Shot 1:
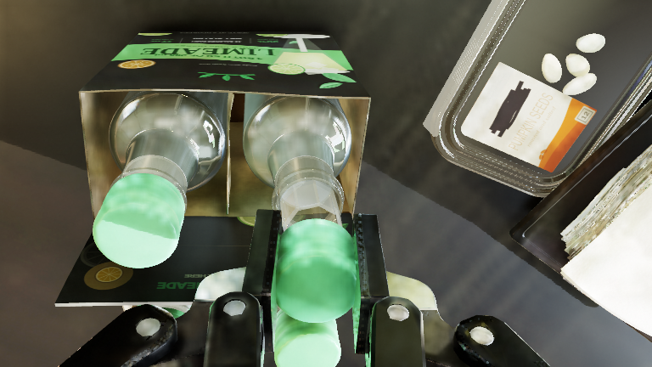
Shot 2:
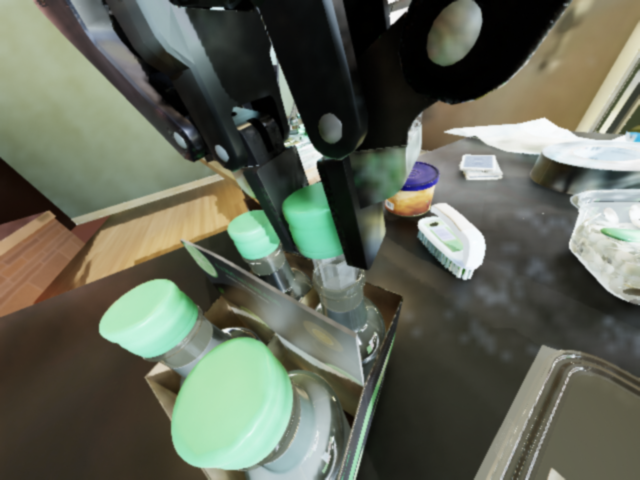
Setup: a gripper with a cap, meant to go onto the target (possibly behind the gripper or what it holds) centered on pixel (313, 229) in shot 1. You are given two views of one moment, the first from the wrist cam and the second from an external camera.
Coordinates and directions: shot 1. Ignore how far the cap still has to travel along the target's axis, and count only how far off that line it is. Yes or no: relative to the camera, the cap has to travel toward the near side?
Yes
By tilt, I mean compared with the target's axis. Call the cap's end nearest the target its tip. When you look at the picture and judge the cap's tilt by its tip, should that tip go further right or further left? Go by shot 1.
The tip should go further left.
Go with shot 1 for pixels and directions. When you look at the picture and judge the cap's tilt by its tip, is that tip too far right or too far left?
The tip is too far right.
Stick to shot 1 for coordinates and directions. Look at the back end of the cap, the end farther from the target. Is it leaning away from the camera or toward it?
Toward it
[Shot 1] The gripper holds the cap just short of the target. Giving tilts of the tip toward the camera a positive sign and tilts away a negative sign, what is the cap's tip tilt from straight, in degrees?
-1.9°
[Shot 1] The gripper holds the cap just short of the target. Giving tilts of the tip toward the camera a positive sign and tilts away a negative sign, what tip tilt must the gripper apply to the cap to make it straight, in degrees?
+1.9°
